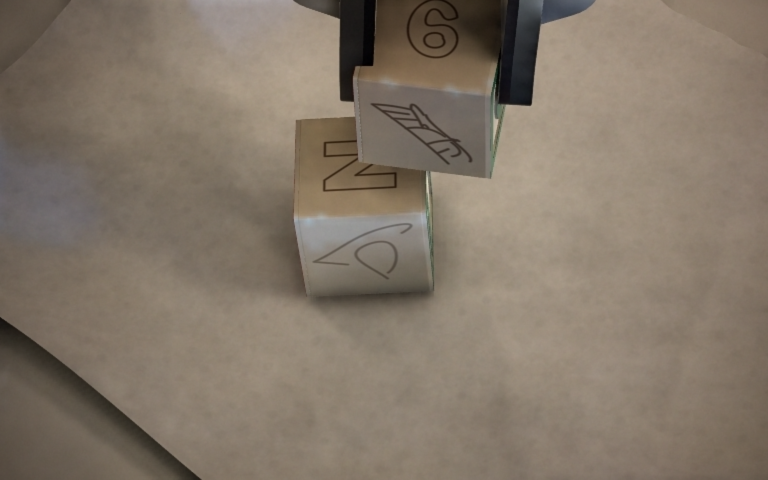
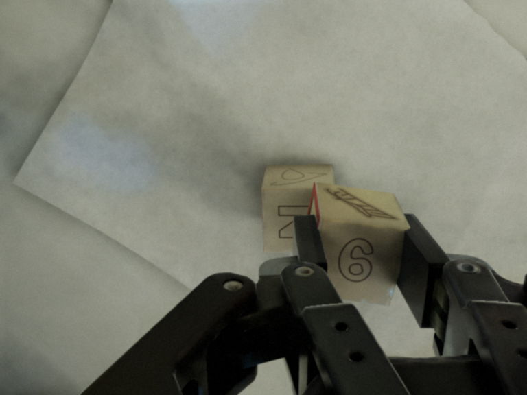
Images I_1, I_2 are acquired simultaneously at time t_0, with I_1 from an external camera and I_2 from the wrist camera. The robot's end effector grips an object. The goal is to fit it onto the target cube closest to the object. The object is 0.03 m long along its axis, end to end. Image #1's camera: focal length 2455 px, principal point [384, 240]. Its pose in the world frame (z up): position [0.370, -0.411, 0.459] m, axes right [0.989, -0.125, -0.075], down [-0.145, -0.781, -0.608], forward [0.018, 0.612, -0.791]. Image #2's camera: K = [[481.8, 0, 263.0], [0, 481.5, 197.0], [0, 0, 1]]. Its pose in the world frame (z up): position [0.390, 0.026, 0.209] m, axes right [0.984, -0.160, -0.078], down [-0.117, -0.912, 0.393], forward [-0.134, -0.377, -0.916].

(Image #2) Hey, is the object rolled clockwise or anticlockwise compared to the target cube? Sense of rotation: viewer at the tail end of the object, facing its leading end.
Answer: Clockwise
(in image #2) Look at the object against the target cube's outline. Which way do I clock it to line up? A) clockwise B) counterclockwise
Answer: B
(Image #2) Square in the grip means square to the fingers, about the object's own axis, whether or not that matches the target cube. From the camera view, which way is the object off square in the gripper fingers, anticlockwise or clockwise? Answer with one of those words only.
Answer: clockwise
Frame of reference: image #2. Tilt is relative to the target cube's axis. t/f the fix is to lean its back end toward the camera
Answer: true
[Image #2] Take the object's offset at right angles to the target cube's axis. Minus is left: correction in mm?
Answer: -18.0 mm
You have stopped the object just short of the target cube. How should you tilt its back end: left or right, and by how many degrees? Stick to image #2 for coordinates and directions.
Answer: Left, 2°
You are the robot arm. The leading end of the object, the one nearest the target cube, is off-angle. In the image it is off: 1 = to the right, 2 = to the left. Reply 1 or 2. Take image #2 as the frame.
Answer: 2
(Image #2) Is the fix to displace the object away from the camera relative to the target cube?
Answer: Yes
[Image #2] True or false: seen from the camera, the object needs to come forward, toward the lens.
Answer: False
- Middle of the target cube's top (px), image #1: [359, 164]
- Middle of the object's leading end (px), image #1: [435, 119]
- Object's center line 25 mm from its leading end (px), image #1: [433, 47]
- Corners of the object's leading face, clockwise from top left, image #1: [382, 61], [511, 77], [490, 180], [358, 163]
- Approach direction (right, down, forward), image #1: [0.07, 0.61, 0.79]
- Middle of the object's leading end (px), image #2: [345, 221]
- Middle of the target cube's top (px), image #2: [298, 222]
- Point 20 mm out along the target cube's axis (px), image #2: [298, 246]
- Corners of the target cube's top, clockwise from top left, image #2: [260, 188], [336, 187], [335, 254], [263, 254]
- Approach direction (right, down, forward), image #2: [0.08, -0.39, 0.92]
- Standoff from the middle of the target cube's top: 8.9 mm
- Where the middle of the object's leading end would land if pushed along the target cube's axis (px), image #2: [343, 212]
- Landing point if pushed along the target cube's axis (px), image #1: [438, 145]
